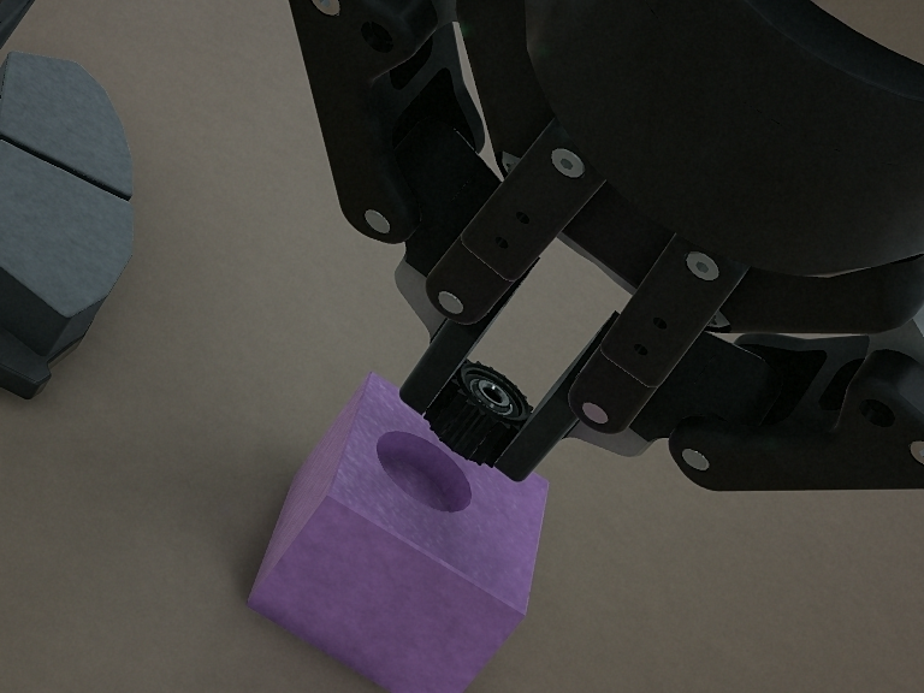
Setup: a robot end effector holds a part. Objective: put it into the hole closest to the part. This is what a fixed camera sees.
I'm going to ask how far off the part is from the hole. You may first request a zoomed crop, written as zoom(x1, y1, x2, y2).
zoom(340, 350, 580, 590)
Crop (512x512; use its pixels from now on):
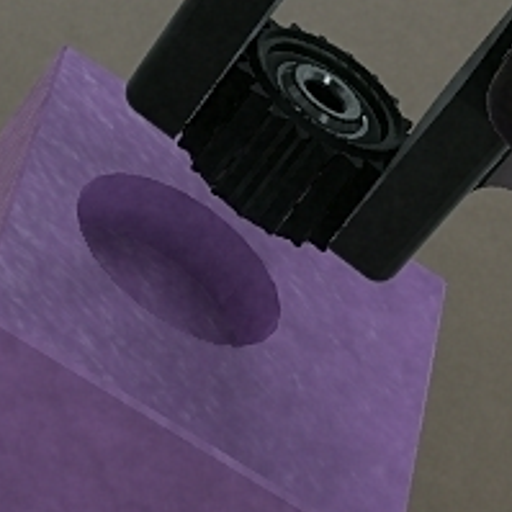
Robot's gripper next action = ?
Shift the part 1.6 mm left. Then slide it straight in.
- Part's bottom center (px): (261,179)
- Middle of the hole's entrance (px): (179,258)
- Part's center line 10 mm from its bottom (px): (322,100)
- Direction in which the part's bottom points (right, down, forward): [-0.54, 0.72, 0.43]
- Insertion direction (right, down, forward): [-0.53, 0.72, 0.45]
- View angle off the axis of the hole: 60°
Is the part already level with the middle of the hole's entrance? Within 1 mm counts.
No
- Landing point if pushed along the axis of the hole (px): (193,268)
